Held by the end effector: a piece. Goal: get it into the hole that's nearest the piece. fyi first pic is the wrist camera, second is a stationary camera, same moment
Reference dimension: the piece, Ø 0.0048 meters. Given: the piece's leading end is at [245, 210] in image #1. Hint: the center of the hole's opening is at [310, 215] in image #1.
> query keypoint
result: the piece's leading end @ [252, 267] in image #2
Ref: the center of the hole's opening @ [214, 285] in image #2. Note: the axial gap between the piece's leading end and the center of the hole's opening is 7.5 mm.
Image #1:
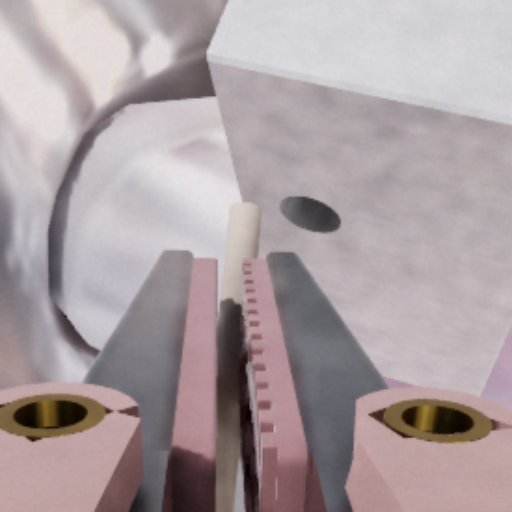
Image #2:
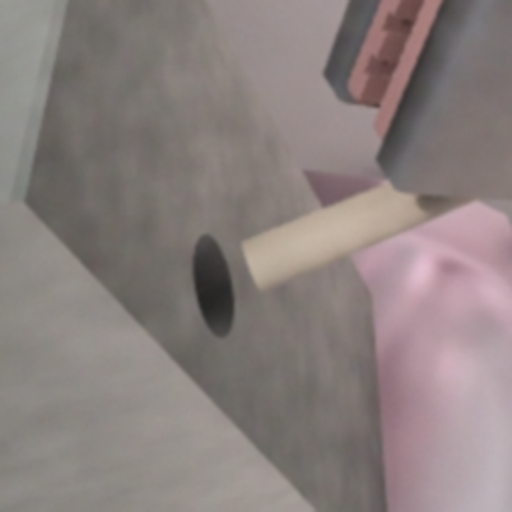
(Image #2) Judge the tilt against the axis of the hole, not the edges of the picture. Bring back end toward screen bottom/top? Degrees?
Toward screen bottom, 9°

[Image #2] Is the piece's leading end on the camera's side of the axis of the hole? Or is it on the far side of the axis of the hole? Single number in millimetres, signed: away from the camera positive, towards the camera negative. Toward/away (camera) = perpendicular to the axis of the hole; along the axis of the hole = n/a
-12.5

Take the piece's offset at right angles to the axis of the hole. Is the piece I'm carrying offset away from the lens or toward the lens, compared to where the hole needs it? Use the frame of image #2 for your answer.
It's offset toward the lens.

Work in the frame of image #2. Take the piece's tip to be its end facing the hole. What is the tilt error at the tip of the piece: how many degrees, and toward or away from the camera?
11° toward the camera

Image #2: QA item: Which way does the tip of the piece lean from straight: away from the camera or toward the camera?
The tip leans 11° toward the camera.
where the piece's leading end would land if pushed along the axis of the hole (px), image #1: [262, 166]
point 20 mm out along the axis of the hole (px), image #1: [268, 328]
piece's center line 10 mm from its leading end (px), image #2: [365, 219]
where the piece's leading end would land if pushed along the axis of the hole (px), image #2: [162, 291]
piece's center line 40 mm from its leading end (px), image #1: [218, 481]
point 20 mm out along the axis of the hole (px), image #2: [419, 232]
